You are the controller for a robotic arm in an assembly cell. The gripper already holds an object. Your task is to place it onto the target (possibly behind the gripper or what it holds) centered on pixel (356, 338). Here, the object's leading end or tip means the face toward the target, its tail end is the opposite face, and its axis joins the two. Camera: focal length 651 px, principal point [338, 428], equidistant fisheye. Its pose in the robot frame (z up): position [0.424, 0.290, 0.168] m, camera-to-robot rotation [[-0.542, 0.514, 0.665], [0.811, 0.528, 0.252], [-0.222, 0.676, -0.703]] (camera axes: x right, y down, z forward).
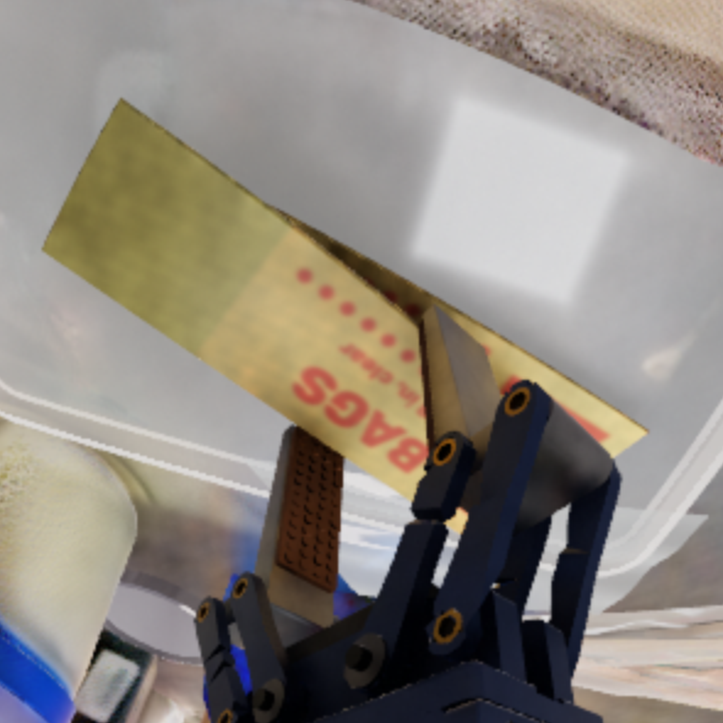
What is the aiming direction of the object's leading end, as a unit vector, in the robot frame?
[0.11, -0.12, -0.99]
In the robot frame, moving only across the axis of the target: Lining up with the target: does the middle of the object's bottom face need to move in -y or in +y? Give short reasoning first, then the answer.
Move right ≈ -1.4 mm, along [-0.33, 0.94, 0.00]
Move away from the camera ≈ -2.2 mm, along [0.94, 0.33, 0.00]
y: -1.4 × 0.94 + -2.2 × 0.33 = -2.0 mm
Answer: -y
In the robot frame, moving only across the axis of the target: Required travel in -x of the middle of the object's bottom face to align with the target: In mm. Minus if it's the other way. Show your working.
Move right ≈ -1.4 mm, along [-0.33, 0.94, 0.00]
Move away from the camera ≈ -2.2 mm, along [0.94, 0.33, 0.00]
x: -1.4 × -0.33 + -2.2 × 0.94 = -1.6 mm
Answer: 1.6
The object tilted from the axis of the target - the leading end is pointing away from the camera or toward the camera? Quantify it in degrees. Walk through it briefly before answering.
Leading end at [349, 373]
10 mm back along its center line: [348, 394]
If it were straight, that would be at [342, 394]
The difference has a component of 1.6 px toward the camera
At about 2.6 px/mm, that's 1.6 / 2.6 = 0.6 mm
Its tail end leans asin(0.6 / 10) = 3° that way, so its leading end points away from the camera
Answer: 3° away
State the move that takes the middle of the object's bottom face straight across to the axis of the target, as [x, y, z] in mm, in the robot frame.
[-1.6, -2.0, 0.0]
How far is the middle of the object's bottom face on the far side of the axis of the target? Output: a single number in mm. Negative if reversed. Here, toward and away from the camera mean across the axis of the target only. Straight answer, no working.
2.2
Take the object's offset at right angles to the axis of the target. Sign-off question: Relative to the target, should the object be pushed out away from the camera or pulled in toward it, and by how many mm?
In toward the camera, 2.2 mm
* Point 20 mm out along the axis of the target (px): [342, 378]
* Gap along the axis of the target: 14.1 mm
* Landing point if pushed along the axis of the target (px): [359, 345]
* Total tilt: 9°
